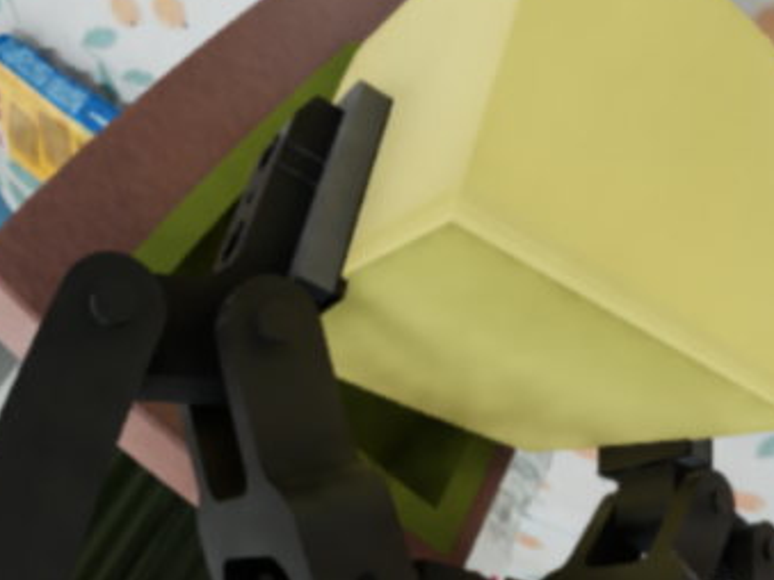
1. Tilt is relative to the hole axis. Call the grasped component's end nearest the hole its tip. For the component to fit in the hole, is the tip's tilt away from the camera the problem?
Yes

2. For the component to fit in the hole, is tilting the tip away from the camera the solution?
No

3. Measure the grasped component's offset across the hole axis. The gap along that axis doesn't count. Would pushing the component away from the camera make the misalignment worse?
Yes

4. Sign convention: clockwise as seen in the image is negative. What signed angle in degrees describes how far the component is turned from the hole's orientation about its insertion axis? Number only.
17

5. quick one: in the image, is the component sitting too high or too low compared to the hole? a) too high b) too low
a

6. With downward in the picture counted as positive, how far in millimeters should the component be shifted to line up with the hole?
+1.0 mm

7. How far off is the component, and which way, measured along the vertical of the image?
1.0 mm toward the top
